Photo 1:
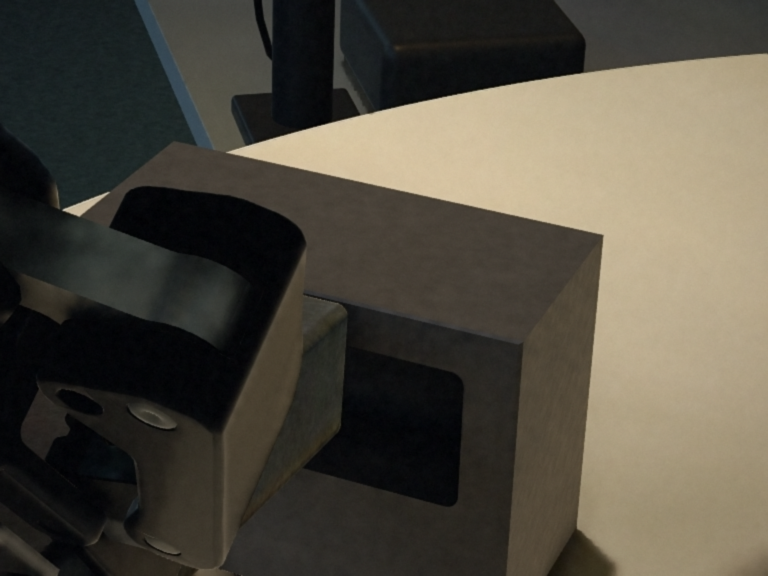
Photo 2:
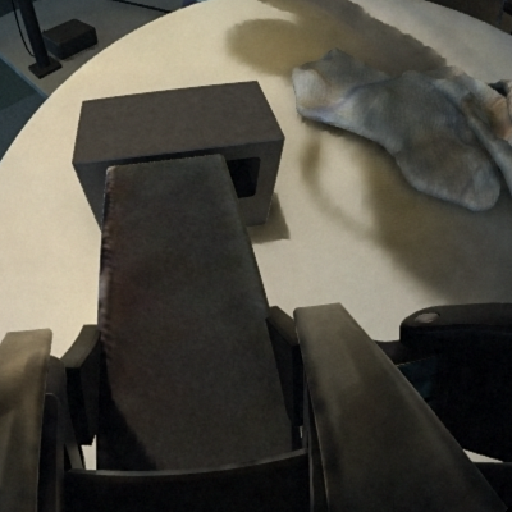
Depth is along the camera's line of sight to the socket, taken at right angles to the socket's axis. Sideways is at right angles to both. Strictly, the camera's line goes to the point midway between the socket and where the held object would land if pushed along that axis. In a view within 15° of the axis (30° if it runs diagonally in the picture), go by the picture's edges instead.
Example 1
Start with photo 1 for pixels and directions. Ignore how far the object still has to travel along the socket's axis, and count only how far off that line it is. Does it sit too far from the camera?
No.

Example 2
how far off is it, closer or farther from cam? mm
closer, 3 mm

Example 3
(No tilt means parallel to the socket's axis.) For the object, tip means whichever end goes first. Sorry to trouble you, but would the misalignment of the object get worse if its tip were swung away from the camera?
Yes

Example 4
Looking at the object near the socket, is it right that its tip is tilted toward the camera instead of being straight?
No

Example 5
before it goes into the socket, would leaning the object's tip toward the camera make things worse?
no

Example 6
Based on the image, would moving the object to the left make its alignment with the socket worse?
Yes
